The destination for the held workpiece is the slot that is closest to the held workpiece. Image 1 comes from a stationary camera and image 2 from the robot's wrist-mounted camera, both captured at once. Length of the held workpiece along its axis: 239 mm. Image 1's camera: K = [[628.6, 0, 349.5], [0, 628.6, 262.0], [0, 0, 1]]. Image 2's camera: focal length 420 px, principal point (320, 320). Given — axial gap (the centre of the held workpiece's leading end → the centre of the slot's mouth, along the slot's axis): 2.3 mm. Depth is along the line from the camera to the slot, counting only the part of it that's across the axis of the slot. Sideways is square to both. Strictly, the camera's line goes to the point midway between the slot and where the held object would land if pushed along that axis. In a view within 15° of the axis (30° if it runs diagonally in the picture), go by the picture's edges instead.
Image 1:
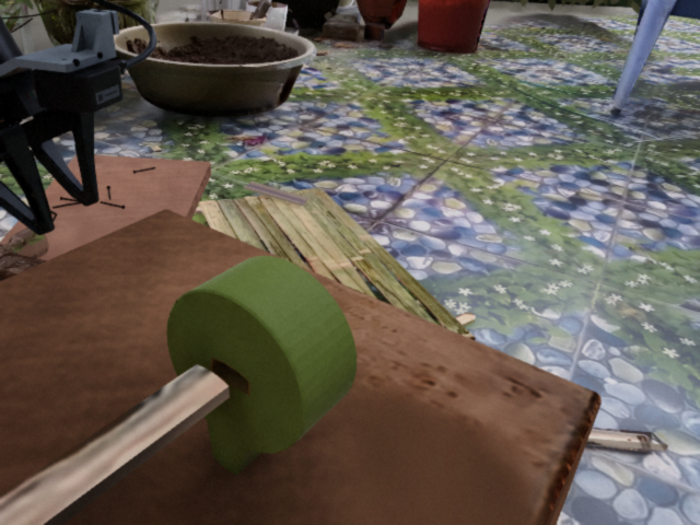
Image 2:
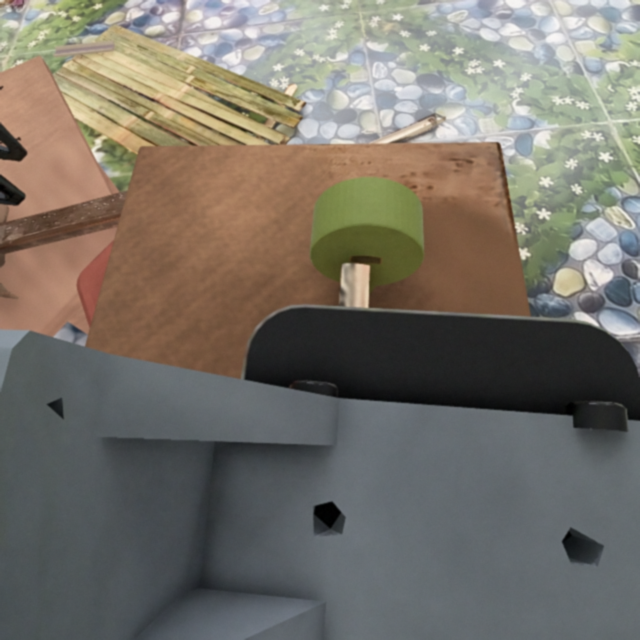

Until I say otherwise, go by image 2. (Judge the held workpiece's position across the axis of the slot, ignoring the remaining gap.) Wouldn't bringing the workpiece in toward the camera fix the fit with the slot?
Yes
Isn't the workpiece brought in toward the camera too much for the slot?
No
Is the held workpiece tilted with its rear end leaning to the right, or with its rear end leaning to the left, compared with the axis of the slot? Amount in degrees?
0 degrees
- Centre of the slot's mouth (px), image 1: (230, 375)
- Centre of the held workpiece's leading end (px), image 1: (212, 379)
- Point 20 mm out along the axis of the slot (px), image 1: (174, 415)
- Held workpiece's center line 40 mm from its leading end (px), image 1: (85, 469)
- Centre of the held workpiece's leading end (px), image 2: (355, 266)
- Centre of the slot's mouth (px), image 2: (366, 259)
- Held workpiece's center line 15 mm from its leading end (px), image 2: (354, 296)
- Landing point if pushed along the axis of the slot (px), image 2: (355, 261)
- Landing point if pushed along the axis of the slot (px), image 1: (218, 374)
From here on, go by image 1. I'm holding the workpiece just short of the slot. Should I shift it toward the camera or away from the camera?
I should shift it toward the camera.
